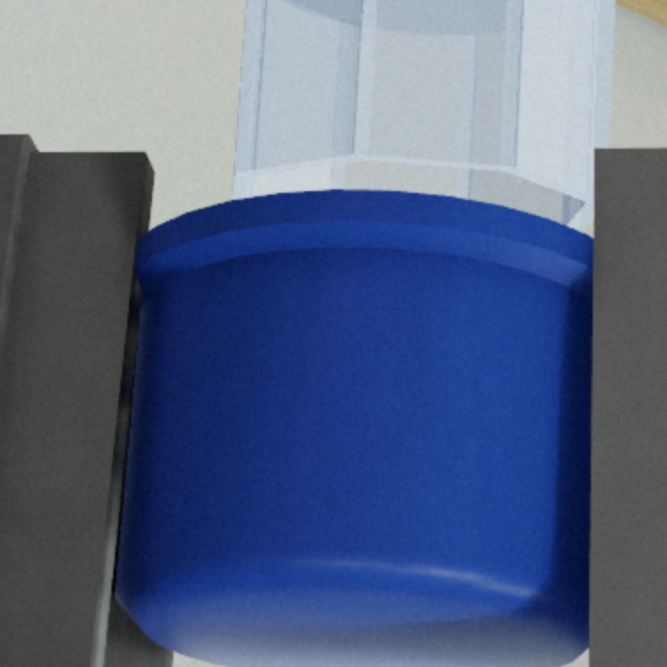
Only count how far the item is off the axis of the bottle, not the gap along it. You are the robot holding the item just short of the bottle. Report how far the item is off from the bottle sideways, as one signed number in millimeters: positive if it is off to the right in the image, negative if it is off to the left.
-1.8 mm

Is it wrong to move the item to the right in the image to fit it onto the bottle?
No

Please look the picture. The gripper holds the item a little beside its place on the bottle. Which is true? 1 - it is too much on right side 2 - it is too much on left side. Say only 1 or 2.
2

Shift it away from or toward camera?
Away

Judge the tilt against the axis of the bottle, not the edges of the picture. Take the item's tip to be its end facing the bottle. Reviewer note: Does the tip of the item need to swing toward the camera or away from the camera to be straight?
The tip needs to swing 10° toward the camera.
